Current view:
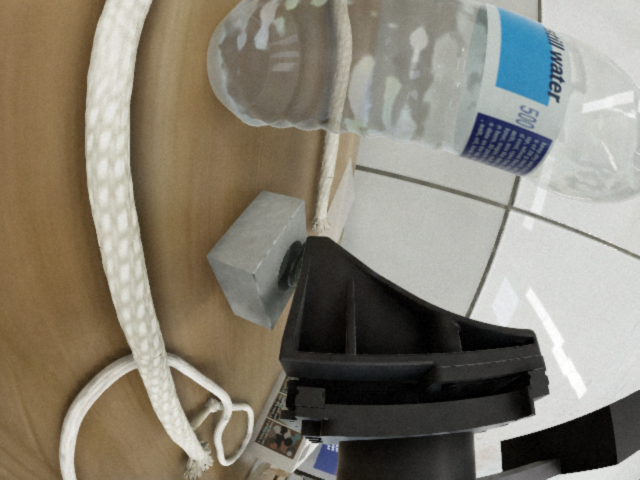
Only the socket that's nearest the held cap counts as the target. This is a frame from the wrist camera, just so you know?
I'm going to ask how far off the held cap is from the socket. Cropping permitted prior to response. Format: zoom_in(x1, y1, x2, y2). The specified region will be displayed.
zoom_in(230, 190, 360, 320)
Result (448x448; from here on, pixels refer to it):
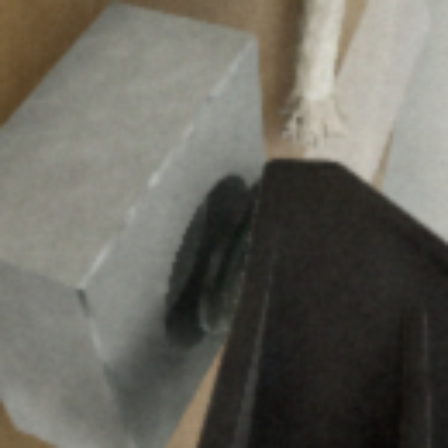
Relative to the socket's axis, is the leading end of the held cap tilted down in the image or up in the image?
Up
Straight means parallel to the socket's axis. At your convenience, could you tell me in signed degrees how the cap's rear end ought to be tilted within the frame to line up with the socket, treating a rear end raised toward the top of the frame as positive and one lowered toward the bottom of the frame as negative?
+7°
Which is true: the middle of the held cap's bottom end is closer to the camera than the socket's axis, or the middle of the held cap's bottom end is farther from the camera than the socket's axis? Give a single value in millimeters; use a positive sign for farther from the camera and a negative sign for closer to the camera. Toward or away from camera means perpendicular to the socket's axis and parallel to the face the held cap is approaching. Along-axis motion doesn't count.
2
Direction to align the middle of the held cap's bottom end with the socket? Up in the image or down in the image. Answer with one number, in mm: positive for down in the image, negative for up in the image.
5
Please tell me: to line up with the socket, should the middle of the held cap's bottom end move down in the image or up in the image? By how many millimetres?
5 mm down
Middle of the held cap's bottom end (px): (245, 246)
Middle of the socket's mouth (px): (209, 263)
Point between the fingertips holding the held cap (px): (308, 222)
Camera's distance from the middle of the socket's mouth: 16.6 cm
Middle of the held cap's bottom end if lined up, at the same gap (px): (234, 271)
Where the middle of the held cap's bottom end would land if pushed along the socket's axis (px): (221, 239)
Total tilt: 7 degrees
